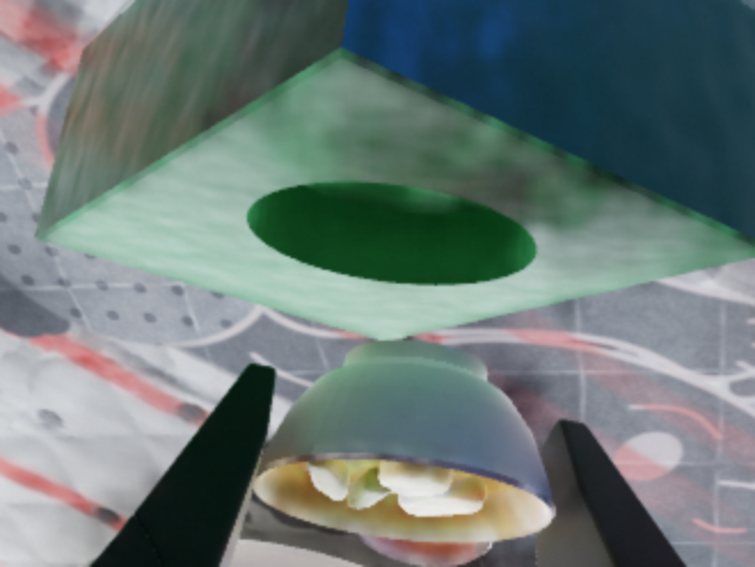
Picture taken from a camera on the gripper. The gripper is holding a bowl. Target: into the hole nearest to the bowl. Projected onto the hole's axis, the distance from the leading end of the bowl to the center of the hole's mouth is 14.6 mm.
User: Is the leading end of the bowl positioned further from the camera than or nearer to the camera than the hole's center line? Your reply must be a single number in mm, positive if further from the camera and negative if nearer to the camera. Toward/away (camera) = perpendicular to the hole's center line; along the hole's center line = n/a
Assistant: 14.0
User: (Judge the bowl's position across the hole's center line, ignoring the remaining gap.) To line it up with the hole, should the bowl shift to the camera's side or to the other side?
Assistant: the camera's side
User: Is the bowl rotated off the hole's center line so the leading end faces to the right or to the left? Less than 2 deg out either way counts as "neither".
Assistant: neither
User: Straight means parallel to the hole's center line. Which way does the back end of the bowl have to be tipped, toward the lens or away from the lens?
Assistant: Away from the lens
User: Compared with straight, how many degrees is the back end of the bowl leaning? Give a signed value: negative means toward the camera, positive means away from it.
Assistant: -8.5°
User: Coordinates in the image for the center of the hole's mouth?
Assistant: [391, 239]
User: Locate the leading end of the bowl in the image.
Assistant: [416, 368]
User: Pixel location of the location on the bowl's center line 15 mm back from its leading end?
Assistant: [405, 467]
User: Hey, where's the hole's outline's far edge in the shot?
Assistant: [388, 282]
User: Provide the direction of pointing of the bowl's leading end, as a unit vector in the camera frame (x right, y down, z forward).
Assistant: [0.10, -0.86, 0.50]
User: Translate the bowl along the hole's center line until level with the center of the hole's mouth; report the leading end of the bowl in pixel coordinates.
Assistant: [426, 274]
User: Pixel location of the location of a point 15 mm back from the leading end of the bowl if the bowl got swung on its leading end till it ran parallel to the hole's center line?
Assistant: [404, 471]
